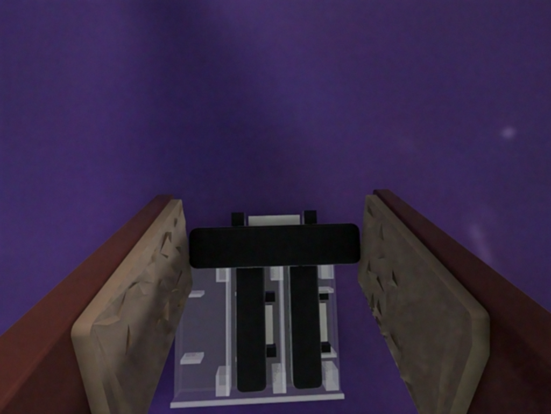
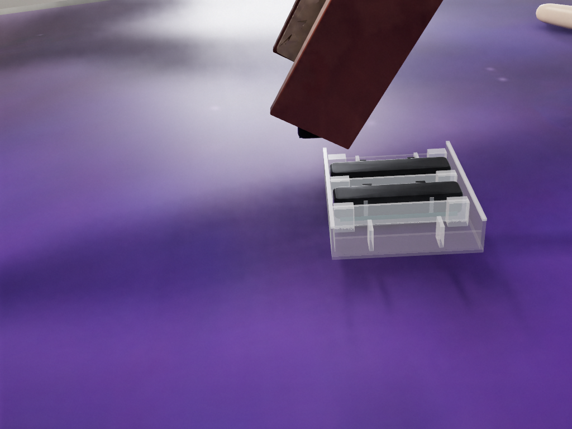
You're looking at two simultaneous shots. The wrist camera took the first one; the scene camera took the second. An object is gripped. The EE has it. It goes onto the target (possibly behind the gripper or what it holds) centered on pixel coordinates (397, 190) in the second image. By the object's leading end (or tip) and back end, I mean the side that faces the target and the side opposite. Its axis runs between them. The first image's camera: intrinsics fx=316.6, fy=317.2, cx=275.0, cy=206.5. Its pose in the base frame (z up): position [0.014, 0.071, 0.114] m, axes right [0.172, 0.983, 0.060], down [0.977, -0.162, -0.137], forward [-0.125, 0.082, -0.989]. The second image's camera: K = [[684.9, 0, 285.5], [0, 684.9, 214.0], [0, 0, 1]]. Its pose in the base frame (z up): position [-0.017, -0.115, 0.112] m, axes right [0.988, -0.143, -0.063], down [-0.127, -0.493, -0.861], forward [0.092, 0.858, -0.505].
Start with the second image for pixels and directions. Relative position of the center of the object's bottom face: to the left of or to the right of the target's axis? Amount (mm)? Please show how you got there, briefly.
Leading end at [307, 111], target at [397, 190]
Gap along the axis ≈ 25.0 mm
Pushed straight on, it lands at [311, 184]
Its miss has a component of 85.8 px to the left
Scale that way ≈ 3.2 px/mm
Offset = 85.8 / 3.2 = 26.8 mm
So: left, 26.8 mm
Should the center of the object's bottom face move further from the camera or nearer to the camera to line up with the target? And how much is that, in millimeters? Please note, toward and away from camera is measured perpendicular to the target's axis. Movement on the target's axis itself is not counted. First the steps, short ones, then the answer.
The second image: leading end at [307, 111], target at [397, 190]
The first image: leading end at [274, 239], target at [250, 326]
Let g be the gap along the axis, d the offset away from the second image's camera, and s the offset to the right in the second image
s ≈ -26.8 mm
In the second image it looks 23.3 mm out along the axis: 0.88 g + 0.48 d + 0.03 s = 23.3
In the first image it looks 4.4 mm across the axis (right is positive): 1.0 d + 0.01 s = 4.4
Solving: g = 24.8 mm, d = 4.7 mm
So: nearer, 4.7 mm
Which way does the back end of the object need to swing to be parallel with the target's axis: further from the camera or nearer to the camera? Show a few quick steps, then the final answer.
Leading end at [307, 111]
10 mm back along its center line: [306, 79]
If it were straight, that would be at [305, 79]
The difference has a component of 0.5 px nearer to the camera
At about 1.17 px/mm, that's 0.5 / 1.17 = 0.4 mm
Its back end leans asin(0.4 / 10) = 2° that way, so its leading end points further from the camera
So: further
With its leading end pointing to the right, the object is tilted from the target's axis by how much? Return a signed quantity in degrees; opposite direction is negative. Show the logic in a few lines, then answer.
Leading end at [307, 111]
10 mm back along its center line: [306, 79]
If it were straight, that would be at [305, 79]
The difference has a component of 1.1 px to the right
At about 3.41 px/mm, that's 1.1 / 3.41 = 0.3 mm
Its back end leans asin(0.3 / 10) = 2° that way, so its leading end points to the left
So: -2
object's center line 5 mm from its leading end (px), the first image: [274, 239]
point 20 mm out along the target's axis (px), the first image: [249, 345]
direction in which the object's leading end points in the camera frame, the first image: [-0.01, 0.11, 0.99]
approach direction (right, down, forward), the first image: [-0.06, 0.14, 0.99]
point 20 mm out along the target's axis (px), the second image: [398, 130]
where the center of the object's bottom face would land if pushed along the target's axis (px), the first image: [270, 241]
